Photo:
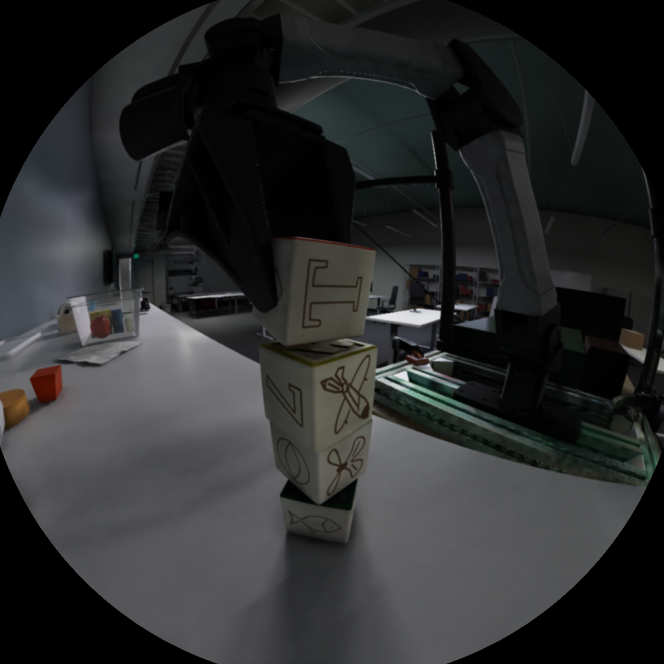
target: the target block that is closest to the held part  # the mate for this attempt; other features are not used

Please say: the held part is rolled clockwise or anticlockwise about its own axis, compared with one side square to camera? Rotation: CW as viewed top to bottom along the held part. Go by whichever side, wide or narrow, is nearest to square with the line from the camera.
Anticlockwise
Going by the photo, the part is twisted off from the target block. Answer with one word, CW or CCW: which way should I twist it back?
CCW
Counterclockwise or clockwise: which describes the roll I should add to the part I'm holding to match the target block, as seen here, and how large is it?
Counterclockwise, 9°.
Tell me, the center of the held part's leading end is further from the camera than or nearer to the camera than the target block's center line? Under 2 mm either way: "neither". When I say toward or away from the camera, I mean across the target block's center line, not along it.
Further
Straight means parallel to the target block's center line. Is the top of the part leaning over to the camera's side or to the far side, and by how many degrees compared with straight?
To the camera's side, 8 degrees.
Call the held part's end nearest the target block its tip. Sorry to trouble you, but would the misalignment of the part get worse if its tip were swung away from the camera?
Yes
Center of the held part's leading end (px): (304, 326)
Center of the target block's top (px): (317, 344)
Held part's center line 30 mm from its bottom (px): (313, 241)
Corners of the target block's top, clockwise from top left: (257, 343), (320, 331), (379, 345), (313, 366)
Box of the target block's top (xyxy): [257, 331, 379, 366]
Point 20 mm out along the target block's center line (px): (318, 284)
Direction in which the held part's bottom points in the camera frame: [-0.12, 0.94, 0.32]
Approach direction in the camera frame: [-0.02, 0.98, 0.21]
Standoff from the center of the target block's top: 5.0 mm
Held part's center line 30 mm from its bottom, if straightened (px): (305, 242)
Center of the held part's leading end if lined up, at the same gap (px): (317, 330)
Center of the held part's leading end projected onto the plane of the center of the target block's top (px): (304, 340)
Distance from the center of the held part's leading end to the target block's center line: 7.4 mm
